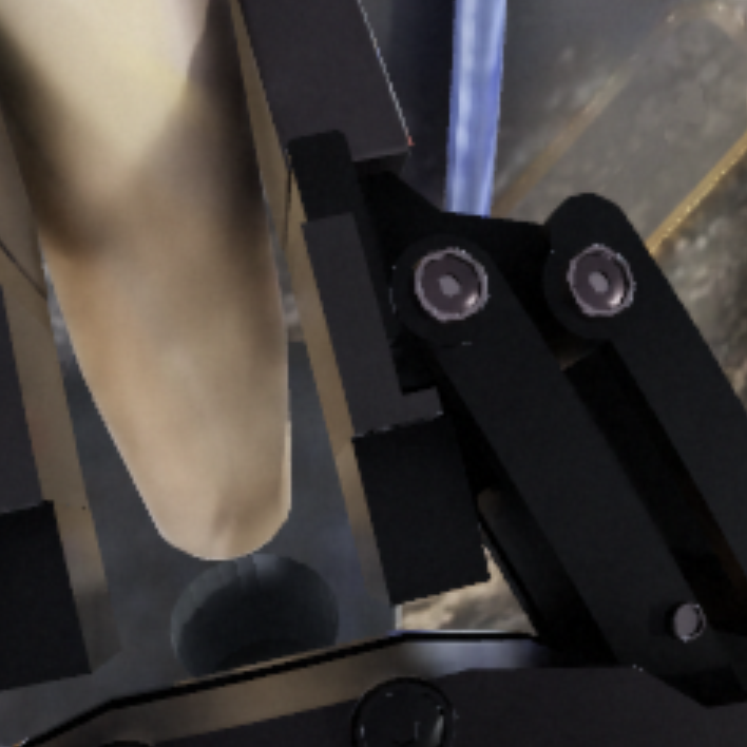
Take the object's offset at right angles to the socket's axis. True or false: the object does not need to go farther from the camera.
True

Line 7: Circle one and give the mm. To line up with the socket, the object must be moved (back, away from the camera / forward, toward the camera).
Forward, toward the camera, 2 mm

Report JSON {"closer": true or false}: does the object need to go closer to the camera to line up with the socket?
{"closer": true}
